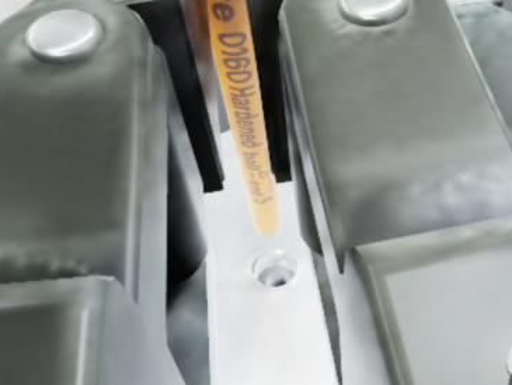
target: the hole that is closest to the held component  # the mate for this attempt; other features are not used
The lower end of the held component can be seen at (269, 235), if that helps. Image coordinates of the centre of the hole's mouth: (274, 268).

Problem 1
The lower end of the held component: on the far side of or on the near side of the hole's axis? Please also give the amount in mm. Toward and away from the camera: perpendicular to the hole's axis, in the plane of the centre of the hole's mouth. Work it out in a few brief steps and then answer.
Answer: Leading end at (269, 235), hole at (274, 268)
Gap along the axis ≈ 5.6 mm
Pushed straight in, it lands at (271, 247)
Its miss has a component of 20.6 px to the far side
Scale that way ≈ 2.78 px/mm
Offset = 20.6 / 2.78 = 7.4 mm
Answer: Far side, 7.4 mm
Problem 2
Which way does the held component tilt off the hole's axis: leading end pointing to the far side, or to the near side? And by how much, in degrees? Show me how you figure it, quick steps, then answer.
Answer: Leading end at (269, 235)
50 mm back along its center line: (256, 159)
If it were straight, that would be at (248, 89)
The difference has a component of 57.6 px to the near side
At about 3.19 px/mm, that's 57.6 / 3.19 = 18.1 mm
Its back end leans asin(18.1 / 50) = 21° that way, so its leading end points to the far side
Answer: Far side, 21°
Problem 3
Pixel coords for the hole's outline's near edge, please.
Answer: (277, 285)
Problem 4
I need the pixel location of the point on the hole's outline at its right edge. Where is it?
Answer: (295, 265)
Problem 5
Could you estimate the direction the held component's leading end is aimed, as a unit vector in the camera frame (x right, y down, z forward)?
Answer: [0.00, 0.21, 0.98]
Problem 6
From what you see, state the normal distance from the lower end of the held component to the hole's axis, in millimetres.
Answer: 7.4 mm
